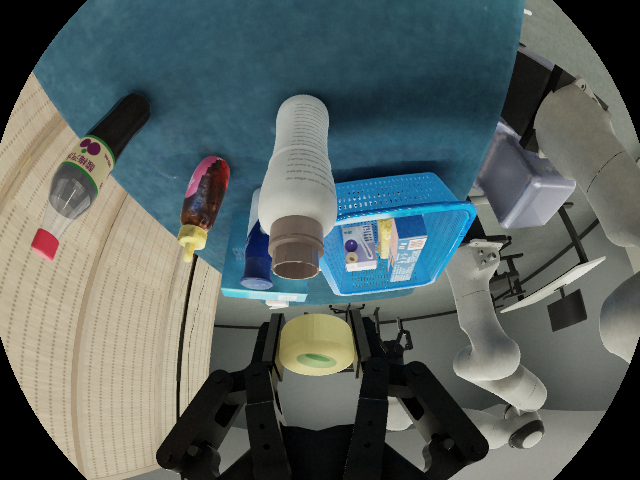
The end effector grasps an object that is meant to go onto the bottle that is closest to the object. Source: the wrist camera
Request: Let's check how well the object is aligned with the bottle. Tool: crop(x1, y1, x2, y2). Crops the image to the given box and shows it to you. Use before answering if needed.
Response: crop(230, 220, 430, 420)
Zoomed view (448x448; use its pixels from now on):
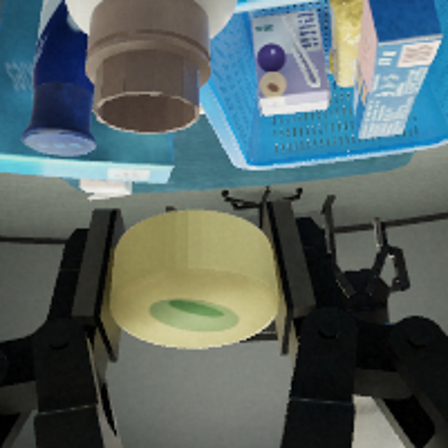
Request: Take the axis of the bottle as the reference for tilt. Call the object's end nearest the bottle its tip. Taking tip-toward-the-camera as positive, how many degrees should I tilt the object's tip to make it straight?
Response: 27 degrees
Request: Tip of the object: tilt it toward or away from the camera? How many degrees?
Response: Toward, 27°
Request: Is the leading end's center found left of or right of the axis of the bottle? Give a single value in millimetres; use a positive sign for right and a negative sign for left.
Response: 13
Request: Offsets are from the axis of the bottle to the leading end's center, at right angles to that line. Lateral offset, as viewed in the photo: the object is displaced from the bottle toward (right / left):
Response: Right
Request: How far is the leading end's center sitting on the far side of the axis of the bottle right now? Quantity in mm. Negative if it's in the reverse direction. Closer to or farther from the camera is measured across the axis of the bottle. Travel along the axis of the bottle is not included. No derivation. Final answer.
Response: -17
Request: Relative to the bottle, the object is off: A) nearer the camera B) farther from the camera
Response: A
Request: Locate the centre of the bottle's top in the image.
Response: [147, 114]
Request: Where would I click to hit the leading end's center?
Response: [193, 256]
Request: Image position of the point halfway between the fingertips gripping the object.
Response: [193, 241]
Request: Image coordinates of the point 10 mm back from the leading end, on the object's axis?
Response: [194, 288]
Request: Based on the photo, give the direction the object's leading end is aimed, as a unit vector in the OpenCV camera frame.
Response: [-0.03, -0.53, 0.85]
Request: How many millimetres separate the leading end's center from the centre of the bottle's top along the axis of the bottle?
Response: 47 mm
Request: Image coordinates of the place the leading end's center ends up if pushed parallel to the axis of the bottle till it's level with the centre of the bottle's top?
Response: [190, 92]
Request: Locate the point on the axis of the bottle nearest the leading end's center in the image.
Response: [144, 263]
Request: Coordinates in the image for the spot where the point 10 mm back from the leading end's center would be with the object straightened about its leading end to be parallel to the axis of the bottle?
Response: [194, 294]
